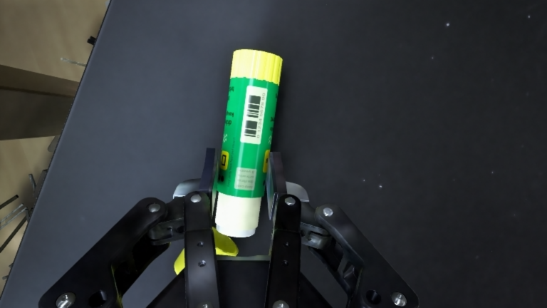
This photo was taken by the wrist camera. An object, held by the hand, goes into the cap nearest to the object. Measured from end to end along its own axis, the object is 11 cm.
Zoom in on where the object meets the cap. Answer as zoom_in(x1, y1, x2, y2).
zoom_in(150, 28, 430, 308)
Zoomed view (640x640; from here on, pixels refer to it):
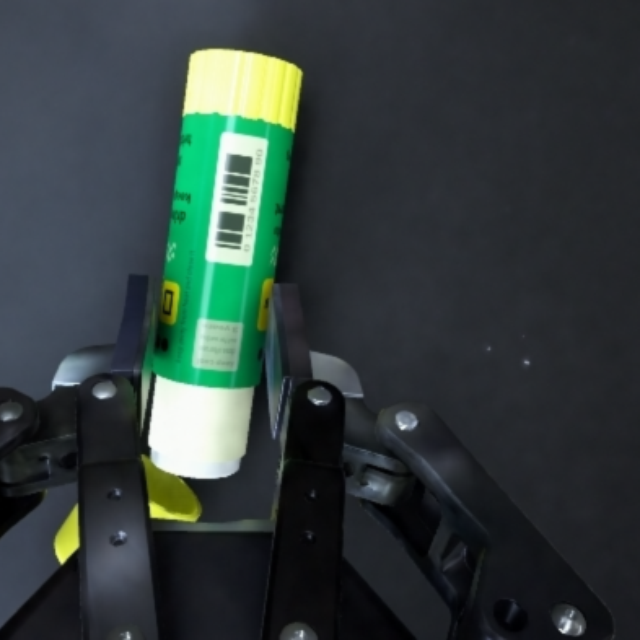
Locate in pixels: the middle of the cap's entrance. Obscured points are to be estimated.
(156, 482)
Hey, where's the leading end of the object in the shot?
(194, 463)
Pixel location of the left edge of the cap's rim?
(116, 454)
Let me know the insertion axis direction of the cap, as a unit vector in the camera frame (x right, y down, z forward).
[-0.57, 0.82, 0.04]
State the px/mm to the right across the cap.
3.5
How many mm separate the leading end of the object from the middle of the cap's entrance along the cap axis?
11.9 mm
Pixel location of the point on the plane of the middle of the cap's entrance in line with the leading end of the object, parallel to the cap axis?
(171, 498)
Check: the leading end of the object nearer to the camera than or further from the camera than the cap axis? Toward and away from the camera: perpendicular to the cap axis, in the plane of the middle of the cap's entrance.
Nearer
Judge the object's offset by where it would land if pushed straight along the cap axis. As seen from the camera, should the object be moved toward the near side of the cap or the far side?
far
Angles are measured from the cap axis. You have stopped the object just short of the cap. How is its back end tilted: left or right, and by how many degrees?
Left, 27°
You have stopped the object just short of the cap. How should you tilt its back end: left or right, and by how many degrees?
Right, 27°
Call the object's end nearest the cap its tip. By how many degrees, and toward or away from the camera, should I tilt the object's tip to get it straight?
3 degrees, toward the camera.
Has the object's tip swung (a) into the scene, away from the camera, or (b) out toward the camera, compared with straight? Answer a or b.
a
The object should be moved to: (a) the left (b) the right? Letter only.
a
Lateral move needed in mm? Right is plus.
-5.8 mm
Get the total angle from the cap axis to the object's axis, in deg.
27°
